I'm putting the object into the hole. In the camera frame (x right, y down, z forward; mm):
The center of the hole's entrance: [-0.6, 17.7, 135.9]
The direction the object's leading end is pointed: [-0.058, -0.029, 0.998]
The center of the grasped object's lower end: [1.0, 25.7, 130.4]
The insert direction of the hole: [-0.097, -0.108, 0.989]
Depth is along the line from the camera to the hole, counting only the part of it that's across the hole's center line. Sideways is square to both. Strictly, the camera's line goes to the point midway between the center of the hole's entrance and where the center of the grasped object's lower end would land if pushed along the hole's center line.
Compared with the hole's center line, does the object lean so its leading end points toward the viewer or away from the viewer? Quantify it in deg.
Away, 5°
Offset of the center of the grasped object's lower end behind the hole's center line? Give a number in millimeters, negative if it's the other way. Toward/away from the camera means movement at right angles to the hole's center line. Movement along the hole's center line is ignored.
7.2
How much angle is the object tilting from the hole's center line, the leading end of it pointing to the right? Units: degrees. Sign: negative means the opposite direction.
1
